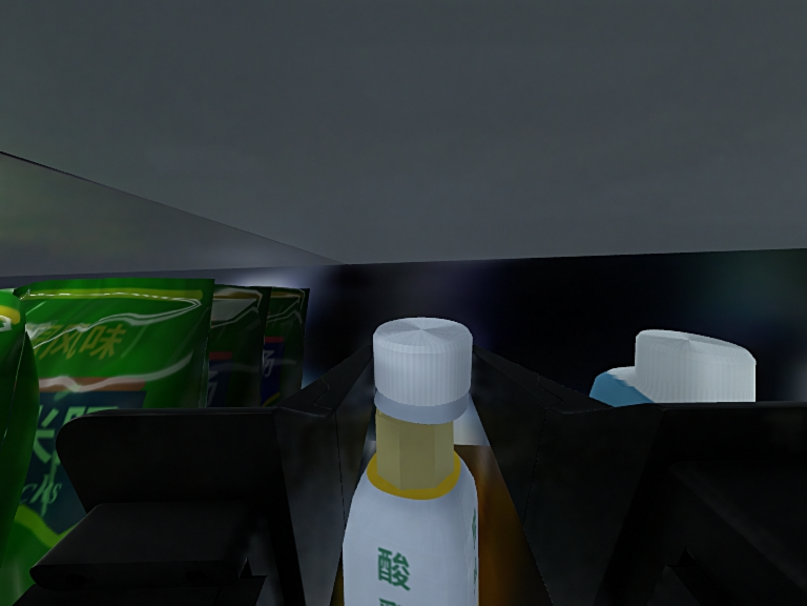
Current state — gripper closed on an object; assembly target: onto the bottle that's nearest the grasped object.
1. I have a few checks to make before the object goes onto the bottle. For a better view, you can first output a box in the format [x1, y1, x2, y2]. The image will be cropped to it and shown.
[330, 250, 510, 430]
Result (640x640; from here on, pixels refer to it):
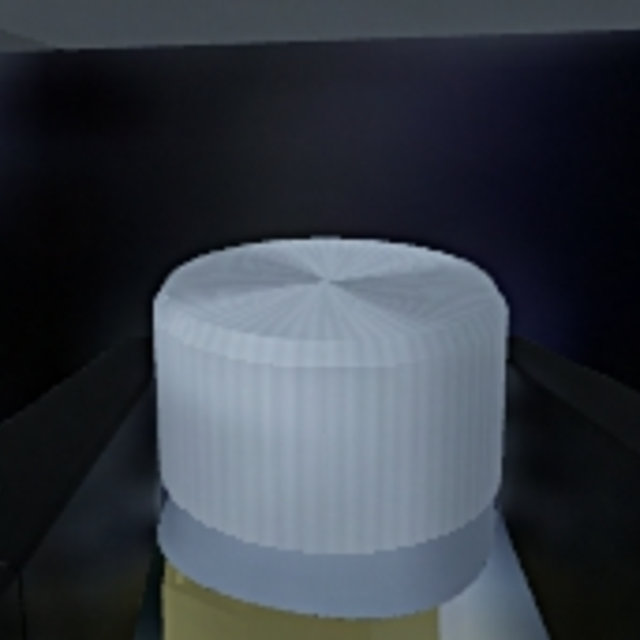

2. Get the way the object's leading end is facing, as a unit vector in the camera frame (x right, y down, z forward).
[0.02, 0.98, 0.21]

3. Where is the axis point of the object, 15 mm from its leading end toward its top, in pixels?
(328, 382)

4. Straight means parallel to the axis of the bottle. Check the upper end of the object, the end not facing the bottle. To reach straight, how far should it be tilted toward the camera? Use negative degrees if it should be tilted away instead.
-10°

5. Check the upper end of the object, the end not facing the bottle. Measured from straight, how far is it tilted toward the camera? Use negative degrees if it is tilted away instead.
10°

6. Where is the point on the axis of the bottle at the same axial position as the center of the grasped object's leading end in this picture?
(296, 508)

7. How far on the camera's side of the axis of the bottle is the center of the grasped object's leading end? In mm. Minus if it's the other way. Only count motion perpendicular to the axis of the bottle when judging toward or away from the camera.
+0.3

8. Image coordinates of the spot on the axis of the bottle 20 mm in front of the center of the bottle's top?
(294, 376)

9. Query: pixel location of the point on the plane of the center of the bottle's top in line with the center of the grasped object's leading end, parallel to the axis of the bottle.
(329, 555)

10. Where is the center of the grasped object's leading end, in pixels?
(328, 509)

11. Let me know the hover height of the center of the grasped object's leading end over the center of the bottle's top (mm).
5.2 mm

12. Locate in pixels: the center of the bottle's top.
(297, 554)
